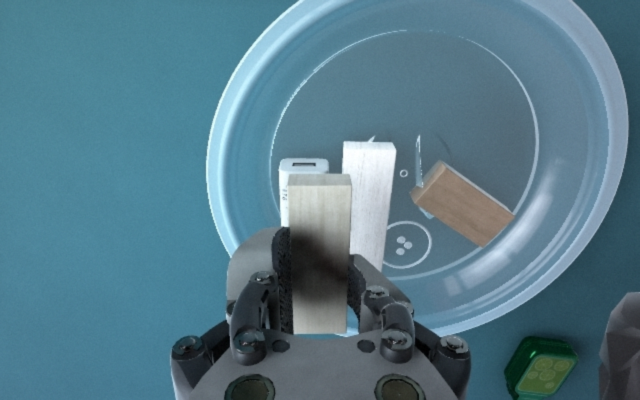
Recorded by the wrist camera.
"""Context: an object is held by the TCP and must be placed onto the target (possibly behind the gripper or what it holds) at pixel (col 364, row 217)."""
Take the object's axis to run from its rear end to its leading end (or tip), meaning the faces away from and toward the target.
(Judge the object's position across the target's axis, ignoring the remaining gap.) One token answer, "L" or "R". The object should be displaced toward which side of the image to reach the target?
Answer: R
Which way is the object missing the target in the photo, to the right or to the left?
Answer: It's missing it to the left.
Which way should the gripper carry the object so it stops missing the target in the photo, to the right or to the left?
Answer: It should carry it to the right.
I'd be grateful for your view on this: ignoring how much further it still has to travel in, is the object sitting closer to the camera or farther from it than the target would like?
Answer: closer
